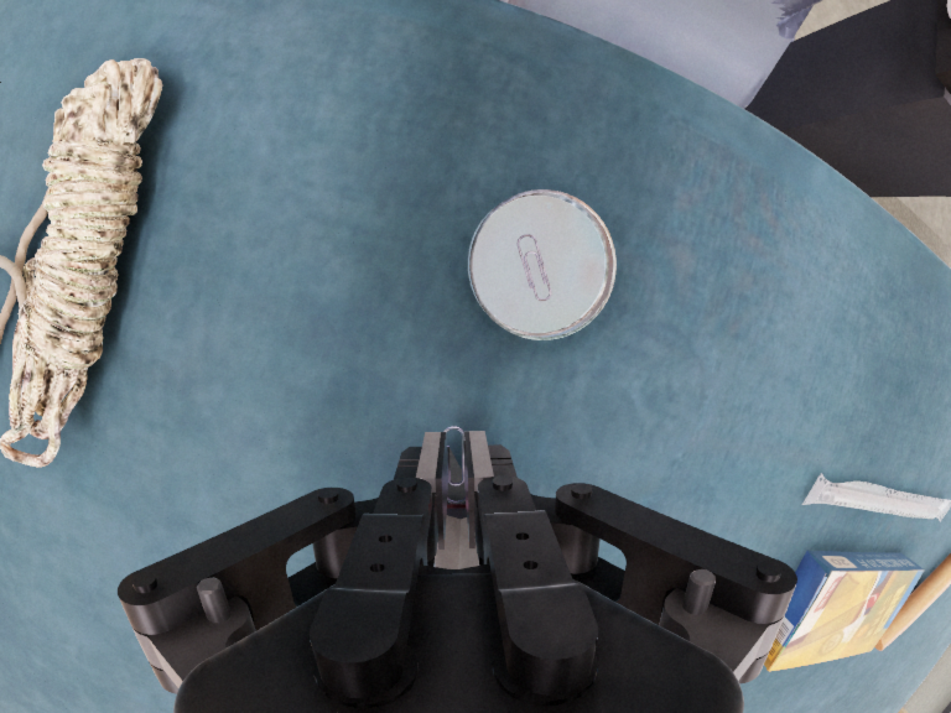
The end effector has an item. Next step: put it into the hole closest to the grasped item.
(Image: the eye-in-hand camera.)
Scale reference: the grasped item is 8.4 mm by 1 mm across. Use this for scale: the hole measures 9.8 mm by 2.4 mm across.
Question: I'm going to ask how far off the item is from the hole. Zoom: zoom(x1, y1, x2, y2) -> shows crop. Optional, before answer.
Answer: zoom(410, 420, 540, 550)
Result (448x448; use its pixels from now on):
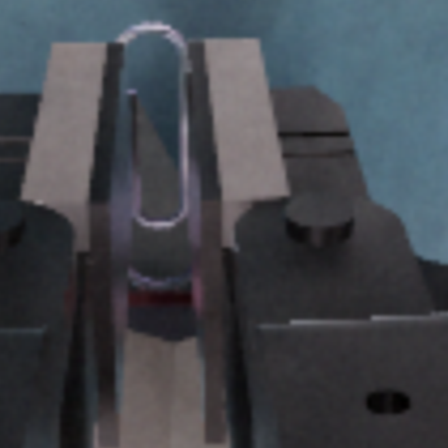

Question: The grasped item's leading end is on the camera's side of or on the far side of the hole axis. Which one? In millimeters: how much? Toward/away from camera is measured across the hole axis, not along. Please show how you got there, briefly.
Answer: Leading end at [162, 290], hole at [168, 298]
Gap along the axis ≈ 0.1 mm
Pushed straight in, it lands at [162, 290]
Its miss has a component of 7.4 px away from the camera
Scale that way ≈ 4.94 px/mm
Offset = 7.4 / 4.94 = 1.5 mm
Final answer: far side, 1.5 mm

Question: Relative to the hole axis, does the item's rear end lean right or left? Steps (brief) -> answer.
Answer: Leading end at [162, 290]
20 mm back along its center line: [156, 107]
If it were straight, that would be at [171, 109]
The difference has a component of 14.8 px left
At about 10.46 px/mm, that's 14.8 / 10.46 = 1.4 mm
Its rear end leans asin(1.4 / 20) = 4° that way, so its leading end points right
Final answer: left
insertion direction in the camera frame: [-0.06, 0.97, 0.22]
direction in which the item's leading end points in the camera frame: [0.02, 0.98, 0.20]
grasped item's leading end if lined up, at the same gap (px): [168, 297]
